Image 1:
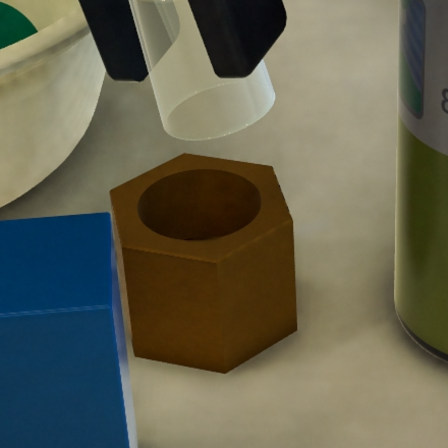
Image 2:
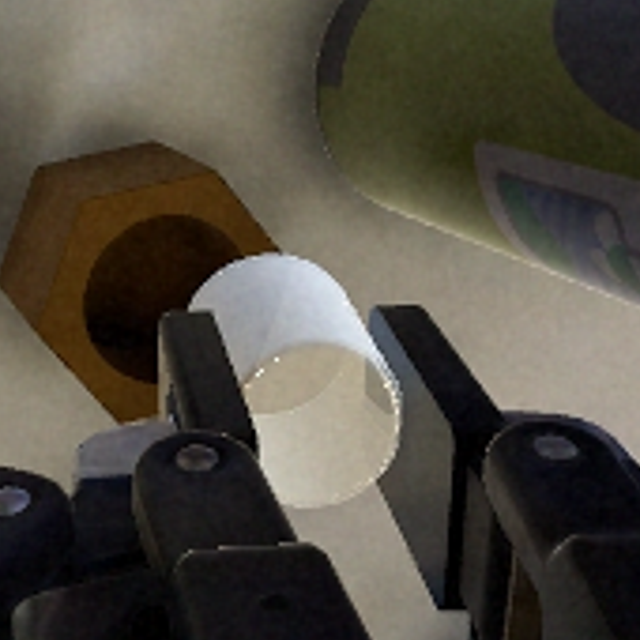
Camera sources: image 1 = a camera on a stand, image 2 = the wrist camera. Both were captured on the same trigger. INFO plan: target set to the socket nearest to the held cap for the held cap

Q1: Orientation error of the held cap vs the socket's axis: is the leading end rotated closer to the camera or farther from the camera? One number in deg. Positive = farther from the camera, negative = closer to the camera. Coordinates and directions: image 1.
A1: -5

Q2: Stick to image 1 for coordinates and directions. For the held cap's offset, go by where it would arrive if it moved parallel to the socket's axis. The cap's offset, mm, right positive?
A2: 5.8 mm

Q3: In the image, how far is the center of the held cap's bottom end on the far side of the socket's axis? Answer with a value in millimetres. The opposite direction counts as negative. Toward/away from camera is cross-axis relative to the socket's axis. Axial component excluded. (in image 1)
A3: -2.5

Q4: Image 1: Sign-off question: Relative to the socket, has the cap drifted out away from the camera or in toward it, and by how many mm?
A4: In toward the camera, 2.5 mm

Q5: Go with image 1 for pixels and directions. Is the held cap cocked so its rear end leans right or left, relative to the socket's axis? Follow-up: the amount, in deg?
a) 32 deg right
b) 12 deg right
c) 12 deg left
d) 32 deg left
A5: c

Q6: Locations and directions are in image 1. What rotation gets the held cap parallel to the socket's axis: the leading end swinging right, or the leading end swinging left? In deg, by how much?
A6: Left, 12 deg
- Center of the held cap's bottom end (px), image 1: [219, 110]
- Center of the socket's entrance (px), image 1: [199, 203]
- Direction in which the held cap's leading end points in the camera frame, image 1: [0.25, 0.82, 0.51]
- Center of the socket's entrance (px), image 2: [168, 300]
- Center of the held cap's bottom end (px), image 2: [268, 337]
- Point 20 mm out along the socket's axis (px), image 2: [212, 336]
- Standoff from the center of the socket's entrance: 25.2 mm
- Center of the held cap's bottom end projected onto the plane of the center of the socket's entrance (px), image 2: [205, 292]
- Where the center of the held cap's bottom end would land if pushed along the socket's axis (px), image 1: [225, 208]

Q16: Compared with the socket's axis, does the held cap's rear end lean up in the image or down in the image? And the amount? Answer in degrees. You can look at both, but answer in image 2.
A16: Down, 2 deg
